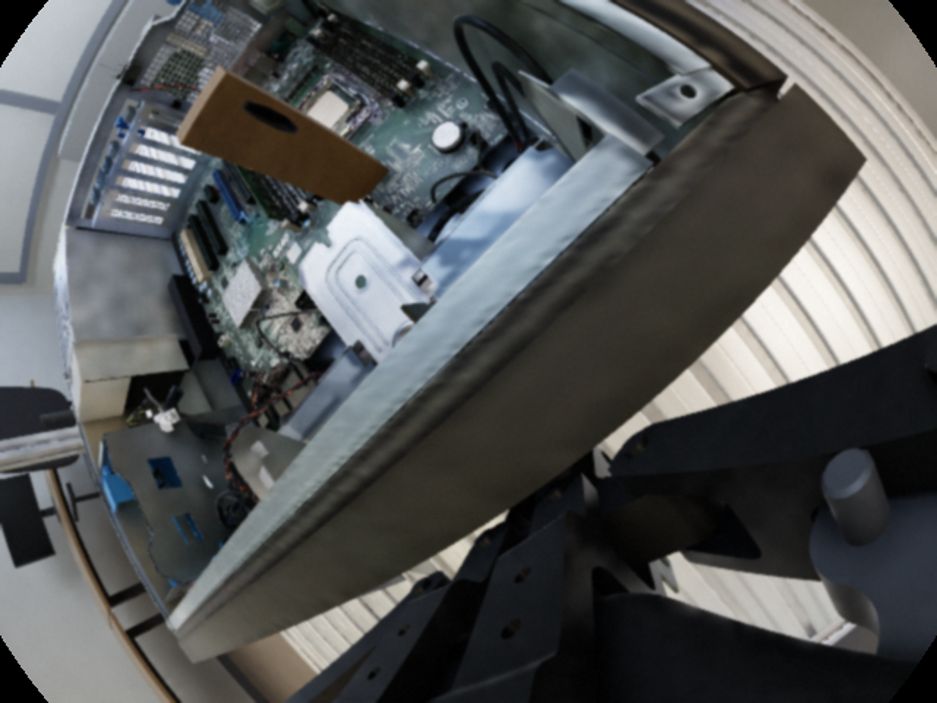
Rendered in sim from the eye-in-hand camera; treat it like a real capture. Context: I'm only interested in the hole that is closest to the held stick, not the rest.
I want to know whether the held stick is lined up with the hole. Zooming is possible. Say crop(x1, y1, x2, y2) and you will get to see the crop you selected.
crop(170, 10, 540, 380)
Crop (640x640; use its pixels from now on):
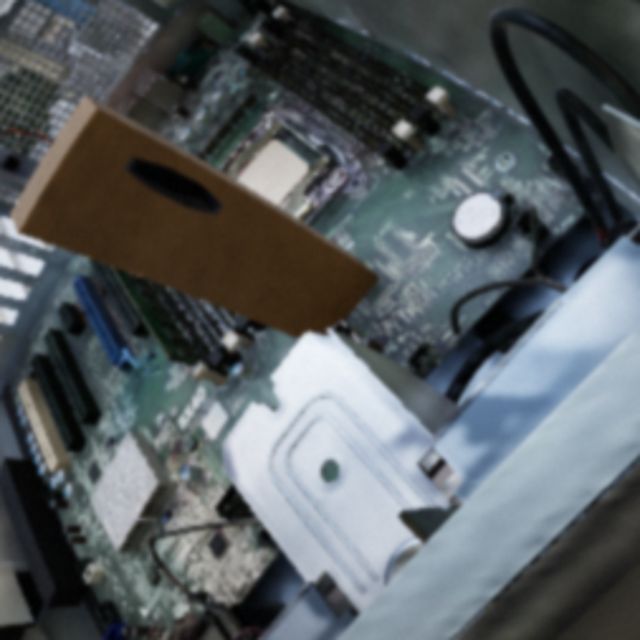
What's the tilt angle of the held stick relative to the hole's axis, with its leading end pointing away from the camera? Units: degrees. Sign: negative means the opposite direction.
-7
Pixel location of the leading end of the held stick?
x=433, y=509
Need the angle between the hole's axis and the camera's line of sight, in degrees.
33°
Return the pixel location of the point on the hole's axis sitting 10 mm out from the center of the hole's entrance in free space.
x=188, y=200
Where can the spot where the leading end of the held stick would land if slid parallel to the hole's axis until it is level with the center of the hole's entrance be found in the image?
x=167, y=196
